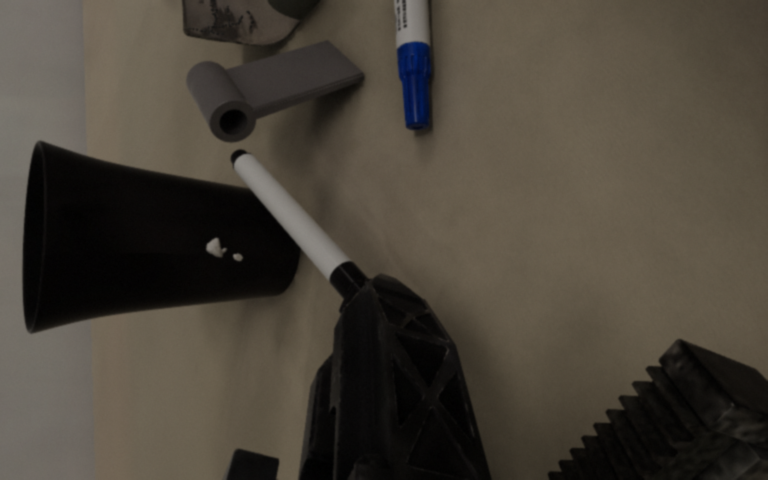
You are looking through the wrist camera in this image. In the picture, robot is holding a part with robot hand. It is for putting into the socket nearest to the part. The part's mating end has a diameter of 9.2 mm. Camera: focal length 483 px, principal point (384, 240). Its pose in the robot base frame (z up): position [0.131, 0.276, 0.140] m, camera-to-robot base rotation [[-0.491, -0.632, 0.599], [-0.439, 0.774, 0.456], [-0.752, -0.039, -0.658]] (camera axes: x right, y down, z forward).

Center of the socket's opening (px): (233, 122)
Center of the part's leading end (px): (238, 157)
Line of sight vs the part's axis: 39.0°
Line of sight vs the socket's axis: 32.6°
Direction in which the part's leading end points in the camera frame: [-0.60, -0.59, 0.54]
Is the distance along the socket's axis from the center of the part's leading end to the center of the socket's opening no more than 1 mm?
No
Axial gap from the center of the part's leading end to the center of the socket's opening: 29.6 mm
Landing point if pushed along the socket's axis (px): (217, 120)
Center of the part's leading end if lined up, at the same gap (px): (256, 158)
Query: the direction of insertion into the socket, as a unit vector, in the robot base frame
[1.00, 0.00, 0.00]
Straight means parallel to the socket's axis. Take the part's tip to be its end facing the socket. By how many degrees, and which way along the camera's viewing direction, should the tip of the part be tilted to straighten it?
2.5° away from the camera
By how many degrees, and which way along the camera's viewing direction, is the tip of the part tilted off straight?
2.5° toward the camera
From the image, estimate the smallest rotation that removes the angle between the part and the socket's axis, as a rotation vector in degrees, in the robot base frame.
[0, 7, -3]
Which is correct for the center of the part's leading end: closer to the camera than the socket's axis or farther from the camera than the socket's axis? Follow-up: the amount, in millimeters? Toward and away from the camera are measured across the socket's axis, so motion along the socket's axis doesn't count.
Closer, 4.6 mm
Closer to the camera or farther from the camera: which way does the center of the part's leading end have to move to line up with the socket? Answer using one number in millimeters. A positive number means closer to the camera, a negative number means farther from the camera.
-4.6
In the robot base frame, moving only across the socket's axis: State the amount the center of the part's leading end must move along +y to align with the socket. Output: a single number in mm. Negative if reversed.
-0.6
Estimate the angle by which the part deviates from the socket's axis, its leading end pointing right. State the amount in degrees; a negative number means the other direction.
-7.2
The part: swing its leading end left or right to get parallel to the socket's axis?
Right
